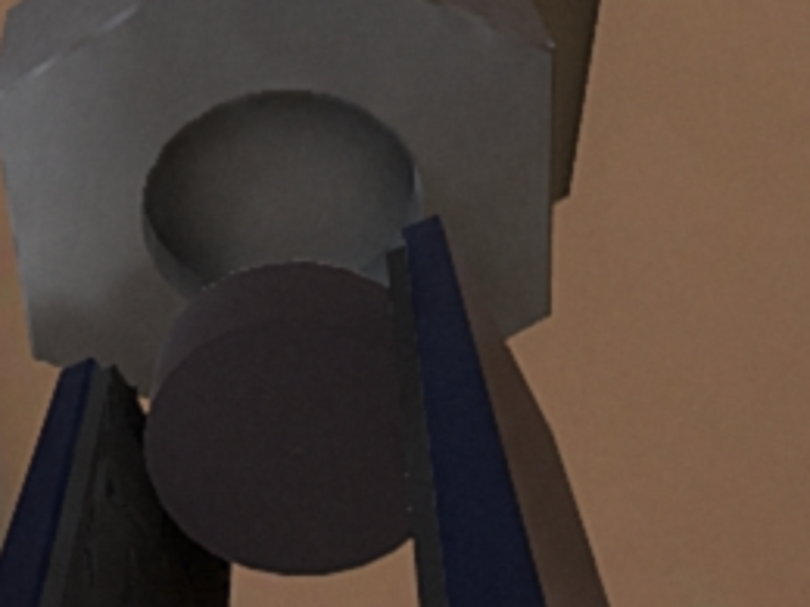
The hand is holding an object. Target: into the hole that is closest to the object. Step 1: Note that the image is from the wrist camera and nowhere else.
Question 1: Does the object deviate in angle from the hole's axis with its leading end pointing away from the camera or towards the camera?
away
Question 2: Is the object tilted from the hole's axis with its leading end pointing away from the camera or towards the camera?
away
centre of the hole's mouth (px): (282, 213)
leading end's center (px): (298, 384)
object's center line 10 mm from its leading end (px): (297, 448)
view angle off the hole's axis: 34°
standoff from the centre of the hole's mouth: 30 mm
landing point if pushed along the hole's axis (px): (276, 214)
